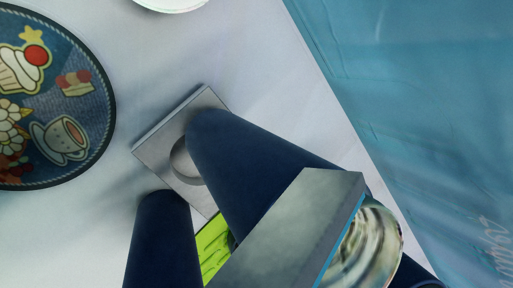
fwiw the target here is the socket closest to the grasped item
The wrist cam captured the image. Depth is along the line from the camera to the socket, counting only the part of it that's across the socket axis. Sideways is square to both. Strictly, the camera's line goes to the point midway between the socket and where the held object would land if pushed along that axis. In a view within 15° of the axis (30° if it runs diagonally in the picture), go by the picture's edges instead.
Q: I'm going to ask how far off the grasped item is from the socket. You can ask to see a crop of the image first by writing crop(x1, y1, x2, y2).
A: crop(130, 60, 320, 250)
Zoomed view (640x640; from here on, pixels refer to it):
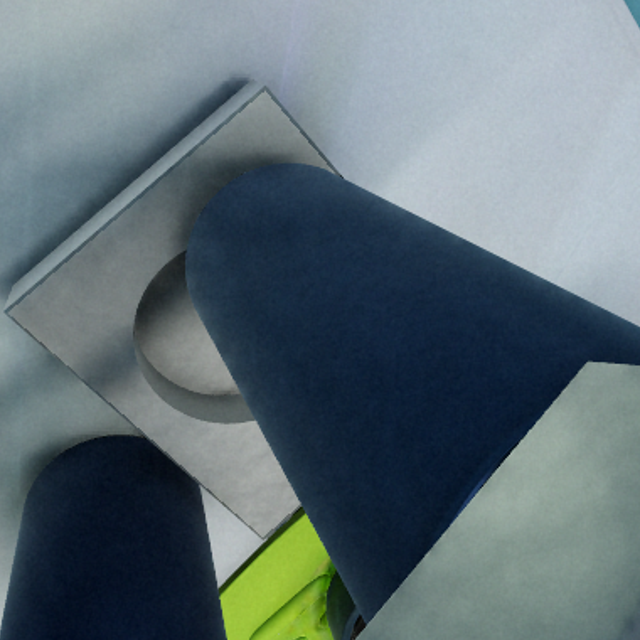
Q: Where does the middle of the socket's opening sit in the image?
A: (236, 332)
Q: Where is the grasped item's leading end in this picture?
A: (286, 261)
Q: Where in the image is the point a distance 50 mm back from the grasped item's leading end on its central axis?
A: (331, 304)
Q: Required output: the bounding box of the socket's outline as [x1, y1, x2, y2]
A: [133, 236, 332, 423]
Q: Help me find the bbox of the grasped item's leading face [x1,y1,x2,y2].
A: [185, 163, 379, 355]
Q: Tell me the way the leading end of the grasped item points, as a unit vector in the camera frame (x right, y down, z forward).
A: [-0.38, -0.25, 0.89]
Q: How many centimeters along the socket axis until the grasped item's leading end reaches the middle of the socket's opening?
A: 1.7 cm
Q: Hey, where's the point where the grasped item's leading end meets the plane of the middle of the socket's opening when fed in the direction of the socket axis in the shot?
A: (277, 249)
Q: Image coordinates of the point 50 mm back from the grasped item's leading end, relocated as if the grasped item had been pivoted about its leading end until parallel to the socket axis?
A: (318, 307)
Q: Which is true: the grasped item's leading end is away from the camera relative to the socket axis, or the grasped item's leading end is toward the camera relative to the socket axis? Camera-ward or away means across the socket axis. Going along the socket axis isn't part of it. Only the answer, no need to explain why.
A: toward
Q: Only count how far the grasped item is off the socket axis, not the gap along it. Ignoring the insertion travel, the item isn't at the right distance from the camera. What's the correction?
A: Move it farther from the camera.
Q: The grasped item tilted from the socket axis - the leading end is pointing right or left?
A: left
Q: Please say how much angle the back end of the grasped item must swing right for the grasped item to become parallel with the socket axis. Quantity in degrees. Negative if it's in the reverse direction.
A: -4
